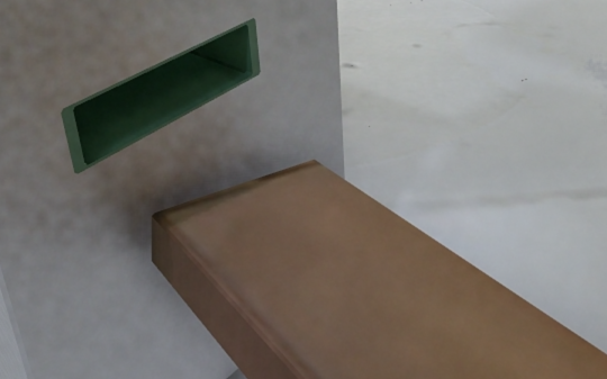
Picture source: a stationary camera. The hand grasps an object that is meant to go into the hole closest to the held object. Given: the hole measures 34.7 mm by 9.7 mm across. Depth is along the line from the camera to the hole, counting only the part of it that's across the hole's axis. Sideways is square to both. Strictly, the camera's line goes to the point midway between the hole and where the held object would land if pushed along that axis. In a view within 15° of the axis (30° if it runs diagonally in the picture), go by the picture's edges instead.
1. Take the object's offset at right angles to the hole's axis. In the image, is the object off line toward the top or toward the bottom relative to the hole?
Toward the bottom

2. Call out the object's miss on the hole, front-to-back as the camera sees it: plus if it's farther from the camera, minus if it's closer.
+22 mm

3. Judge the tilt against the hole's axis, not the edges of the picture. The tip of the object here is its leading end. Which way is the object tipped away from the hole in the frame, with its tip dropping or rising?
rising

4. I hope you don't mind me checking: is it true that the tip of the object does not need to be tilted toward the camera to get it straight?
No

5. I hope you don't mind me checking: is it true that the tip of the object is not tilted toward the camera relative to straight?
Yes

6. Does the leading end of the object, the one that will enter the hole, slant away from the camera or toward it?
away

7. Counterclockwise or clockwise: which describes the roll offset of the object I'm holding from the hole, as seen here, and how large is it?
Clockwise, 9°.

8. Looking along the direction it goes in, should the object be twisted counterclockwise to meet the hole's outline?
Yes.

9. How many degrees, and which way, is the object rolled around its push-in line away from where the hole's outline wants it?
9° clockwise.
